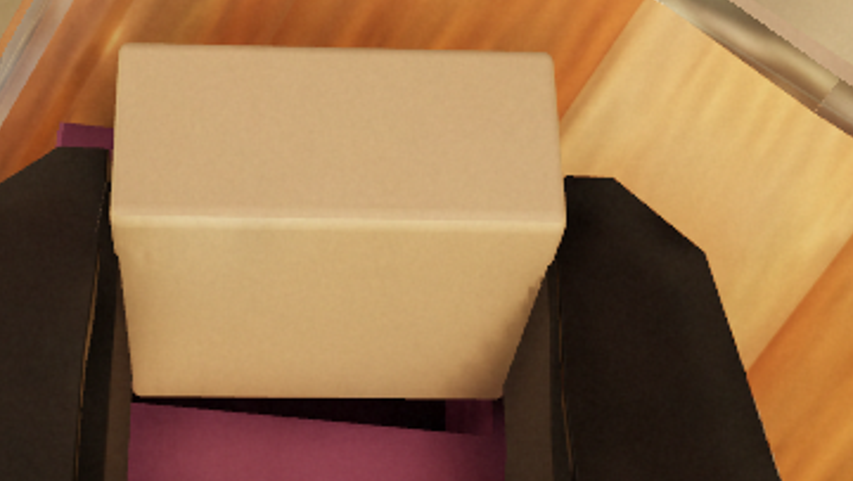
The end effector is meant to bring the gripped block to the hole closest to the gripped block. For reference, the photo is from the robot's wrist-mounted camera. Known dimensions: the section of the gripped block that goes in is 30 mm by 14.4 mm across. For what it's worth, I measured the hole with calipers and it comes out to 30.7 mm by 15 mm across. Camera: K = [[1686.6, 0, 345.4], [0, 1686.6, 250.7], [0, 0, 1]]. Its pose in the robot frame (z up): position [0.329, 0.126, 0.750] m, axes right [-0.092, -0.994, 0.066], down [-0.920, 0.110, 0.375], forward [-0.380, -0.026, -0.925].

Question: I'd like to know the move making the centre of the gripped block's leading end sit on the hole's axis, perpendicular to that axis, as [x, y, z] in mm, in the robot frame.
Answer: [-0.1, 0.1, 0.1]
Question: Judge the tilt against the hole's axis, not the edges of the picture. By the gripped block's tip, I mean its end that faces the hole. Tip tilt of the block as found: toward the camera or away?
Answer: As found, the tip is tilted 8° away from the camera.
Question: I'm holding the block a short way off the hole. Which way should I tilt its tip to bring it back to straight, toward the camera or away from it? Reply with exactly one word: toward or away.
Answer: toward
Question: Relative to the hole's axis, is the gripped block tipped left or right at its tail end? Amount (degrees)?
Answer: Left, 4°
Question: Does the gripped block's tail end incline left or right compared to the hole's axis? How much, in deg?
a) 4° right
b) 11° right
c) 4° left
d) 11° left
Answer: c
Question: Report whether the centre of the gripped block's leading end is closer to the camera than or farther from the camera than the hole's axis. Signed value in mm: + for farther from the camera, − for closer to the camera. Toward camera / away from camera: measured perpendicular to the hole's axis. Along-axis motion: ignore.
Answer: +0.2
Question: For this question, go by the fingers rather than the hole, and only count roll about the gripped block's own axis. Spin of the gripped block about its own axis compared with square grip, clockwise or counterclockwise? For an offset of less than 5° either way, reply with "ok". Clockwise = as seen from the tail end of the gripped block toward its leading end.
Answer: ok
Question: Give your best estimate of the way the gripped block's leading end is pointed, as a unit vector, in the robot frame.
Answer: [-0.75, 0.09, -0.66]
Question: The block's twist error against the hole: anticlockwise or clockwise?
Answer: The twist error is anticlockwise.
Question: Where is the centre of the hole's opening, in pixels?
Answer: (312, 340)
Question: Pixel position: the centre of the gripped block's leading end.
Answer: (318, 322)
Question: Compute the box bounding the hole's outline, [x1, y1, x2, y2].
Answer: [121, 246, 492, 436]
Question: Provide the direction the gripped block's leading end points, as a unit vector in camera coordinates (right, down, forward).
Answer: [-0.06, 0.45, 0.89]
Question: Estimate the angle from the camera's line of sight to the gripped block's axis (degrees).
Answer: 24°
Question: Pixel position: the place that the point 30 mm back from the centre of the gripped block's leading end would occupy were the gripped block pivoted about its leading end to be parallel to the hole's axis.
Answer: (382, 99)
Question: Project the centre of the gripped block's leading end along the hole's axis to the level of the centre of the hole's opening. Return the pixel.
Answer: (313, 338)
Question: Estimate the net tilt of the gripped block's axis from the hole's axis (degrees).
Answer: 9°
